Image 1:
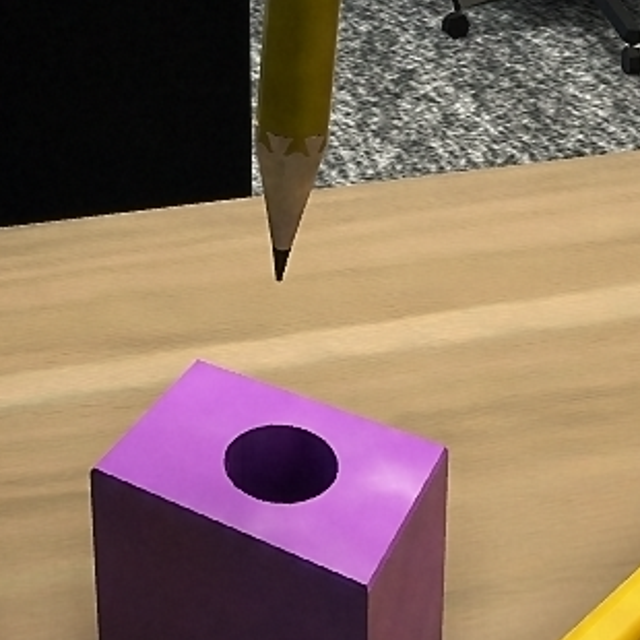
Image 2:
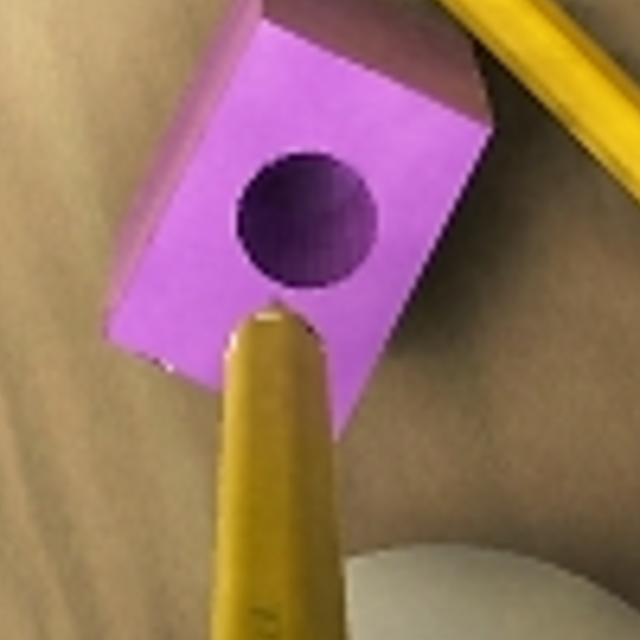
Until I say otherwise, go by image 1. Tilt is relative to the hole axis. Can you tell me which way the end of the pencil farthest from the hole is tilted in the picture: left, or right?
Right
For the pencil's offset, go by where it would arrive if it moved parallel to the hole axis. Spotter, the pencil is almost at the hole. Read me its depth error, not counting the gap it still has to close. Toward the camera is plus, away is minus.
-3 mm
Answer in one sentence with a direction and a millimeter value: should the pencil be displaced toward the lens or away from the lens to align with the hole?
It should be displaced 3 mm toward the lens.
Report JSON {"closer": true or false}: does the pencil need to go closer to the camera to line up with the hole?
{"closer": true}
